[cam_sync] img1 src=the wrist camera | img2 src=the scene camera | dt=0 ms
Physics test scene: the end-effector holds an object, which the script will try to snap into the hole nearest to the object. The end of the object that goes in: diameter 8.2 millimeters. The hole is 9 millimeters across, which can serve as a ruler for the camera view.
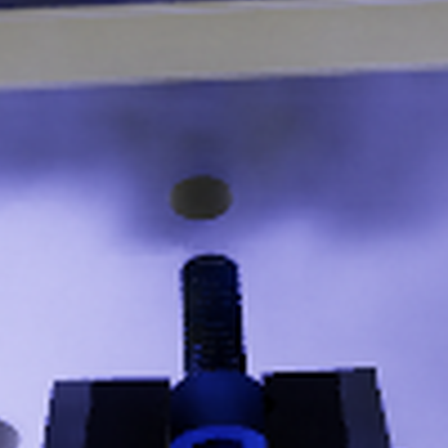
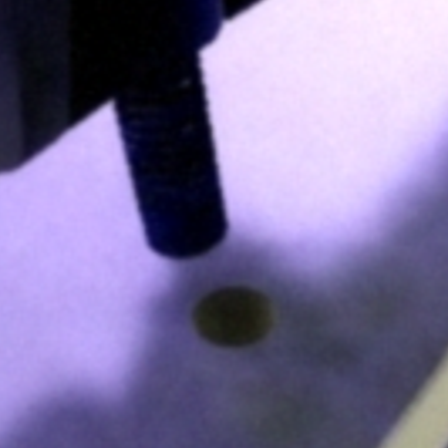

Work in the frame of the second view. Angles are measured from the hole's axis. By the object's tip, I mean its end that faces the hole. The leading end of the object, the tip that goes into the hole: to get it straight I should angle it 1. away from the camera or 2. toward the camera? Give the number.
1
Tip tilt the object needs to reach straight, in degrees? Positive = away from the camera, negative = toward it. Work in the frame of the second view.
+3.2°
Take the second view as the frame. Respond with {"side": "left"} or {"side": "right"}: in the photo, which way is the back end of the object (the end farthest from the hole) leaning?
{"side": "left"}
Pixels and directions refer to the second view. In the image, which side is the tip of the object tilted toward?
Right
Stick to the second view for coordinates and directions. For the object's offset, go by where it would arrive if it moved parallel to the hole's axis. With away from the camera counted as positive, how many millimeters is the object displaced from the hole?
2.4 mm
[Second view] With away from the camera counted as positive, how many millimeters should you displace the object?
-2.4 mm
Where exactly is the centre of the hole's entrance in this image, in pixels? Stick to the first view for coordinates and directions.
(201, 199)
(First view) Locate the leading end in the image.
(209, 268)
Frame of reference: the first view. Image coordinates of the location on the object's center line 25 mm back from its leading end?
(216, 428)
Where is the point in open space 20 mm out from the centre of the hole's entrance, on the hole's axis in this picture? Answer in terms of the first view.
(207, 310)
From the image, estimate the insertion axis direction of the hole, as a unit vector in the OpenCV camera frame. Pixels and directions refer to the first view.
[-0.09, -0.76, 0.64]
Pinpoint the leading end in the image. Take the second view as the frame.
(187, 235)
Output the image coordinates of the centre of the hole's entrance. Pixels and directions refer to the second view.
(234, 315)
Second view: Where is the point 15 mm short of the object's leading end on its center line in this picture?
(158, 92)
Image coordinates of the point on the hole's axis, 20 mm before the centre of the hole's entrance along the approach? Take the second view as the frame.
(217, 150)
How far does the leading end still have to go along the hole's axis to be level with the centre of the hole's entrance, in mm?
9.2 mm
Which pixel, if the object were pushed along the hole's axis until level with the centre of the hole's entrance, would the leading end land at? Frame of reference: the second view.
(197, 303)
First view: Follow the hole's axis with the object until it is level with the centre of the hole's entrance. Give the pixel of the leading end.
(206, 219)
